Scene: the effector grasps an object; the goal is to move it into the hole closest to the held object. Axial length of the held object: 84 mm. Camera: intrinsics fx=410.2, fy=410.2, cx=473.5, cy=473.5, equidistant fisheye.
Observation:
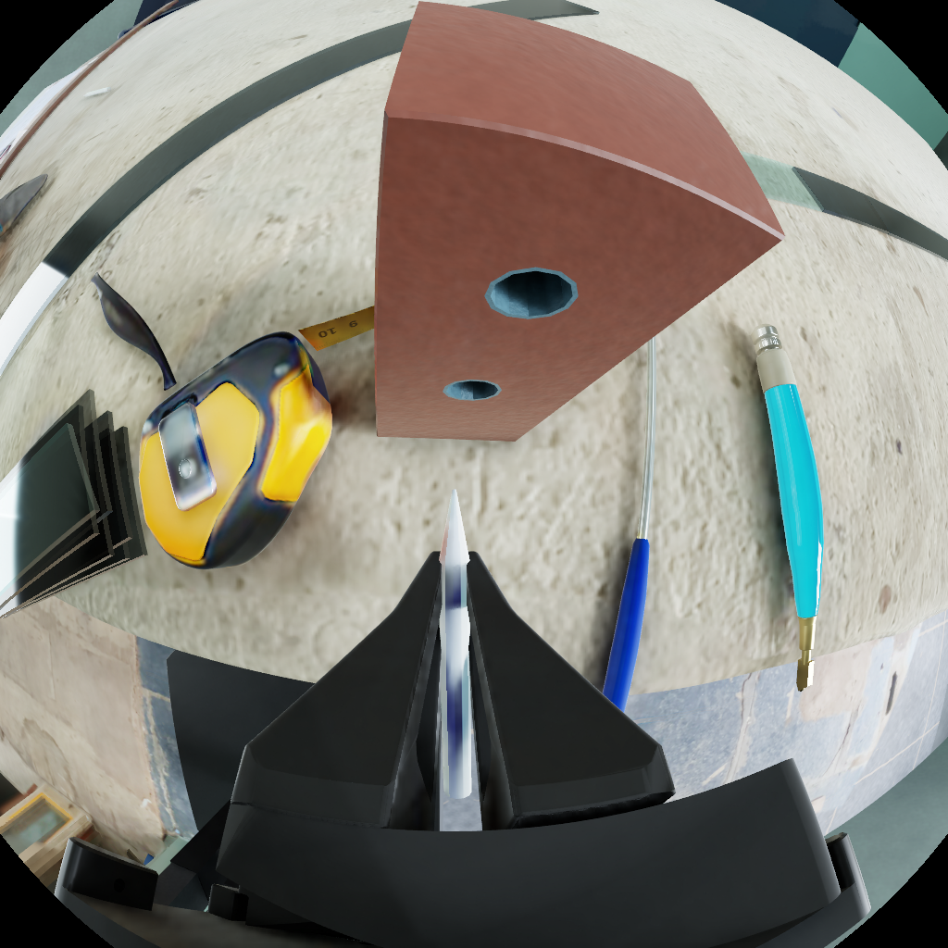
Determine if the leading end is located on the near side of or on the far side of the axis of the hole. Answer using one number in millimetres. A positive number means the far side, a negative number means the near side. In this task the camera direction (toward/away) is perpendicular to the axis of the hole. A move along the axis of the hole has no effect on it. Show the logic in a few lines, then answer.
Leading end at [454, 489], hole at [472, 390]
Gap along the axis ≈ 23.4 mm
Pushed straight in, it lands at [453, 400]
Its miss has a component of 9.7 px to the far side
Scale that way ≈ 1.36 px/mm
Offset = 9.7 / 1.36 = 7.1 mm
Answer: 7.1

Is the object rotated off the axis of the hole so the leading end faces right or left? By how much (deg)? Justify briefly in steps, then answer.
Leading end at [454, 489]
50 mm back along its center line: [455, 684]
If it were straight, that would be at [457, 684]
The difference has a component of 2.2 px left
At about 3.95 px/mm, that's 2.2 / 3.95 = 0.6 mm
Its back end leans asin(0.6 / 50) = 1° that way, so its leading end points right
Answer: Right, 1°
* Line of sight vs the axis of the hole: 69°
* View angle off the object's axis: 83°
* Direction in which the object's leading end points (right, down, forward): [-0.01, -0.99, 0.16]
